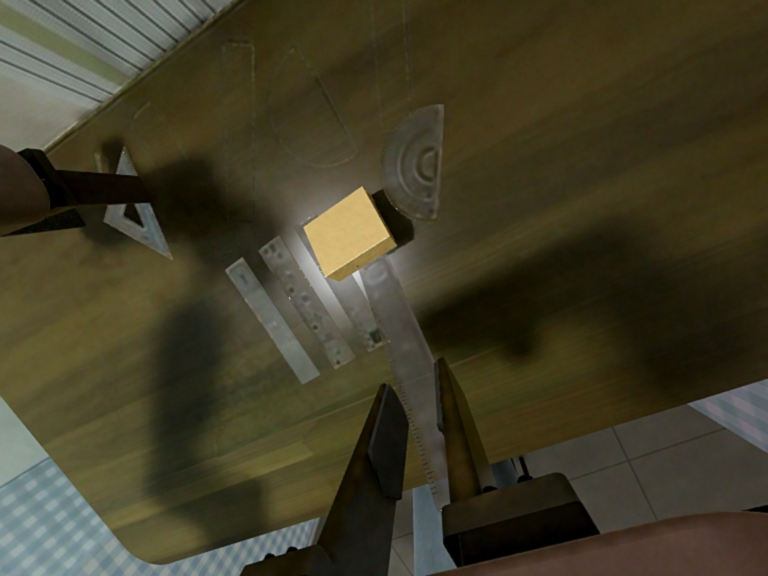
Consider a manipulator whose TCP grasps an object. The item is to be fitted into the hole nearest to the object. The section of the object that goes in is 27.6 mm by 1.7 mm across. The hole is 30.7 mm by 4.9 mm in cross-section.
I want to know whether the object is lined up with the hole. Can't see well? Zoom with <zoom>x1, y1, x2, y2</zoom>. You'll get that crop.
<zoom>290, 200, 470, 380</zoom>
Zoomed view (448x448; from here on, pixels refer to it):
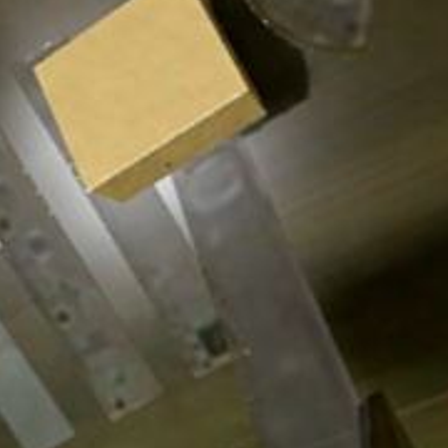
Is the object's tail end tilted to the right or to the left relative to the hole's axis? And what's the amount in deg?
4 degrees left
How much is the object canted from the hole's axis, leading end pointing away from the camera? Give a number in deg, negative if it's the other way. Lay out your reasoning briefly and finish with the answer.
If it were straight, the object would be seen about 67° from end-on
It's seen about 47° from end-on
Its tail end leans 67 - 47 = 20° nearer to the camera, so its leading end points further from the camera
So: 20
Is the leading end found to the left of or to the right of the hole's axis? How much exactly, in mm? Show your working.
Leading end at (205, 153), hole at (205, 142)
Gap along the axis ≈ 3.4 mm
Pushed straight in, it lands at (201, 145)
Its miss has a component of 4.9 px to the left
Scale that way ≈ 2.98 px/mm
Offset = 4.9 / 2.98 = 1.6 mm
So: 1.6 mm left
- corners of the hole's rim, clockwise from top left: (164, 164), (241, 116), (246, 120), (170, 168)
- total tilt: 20 degrees
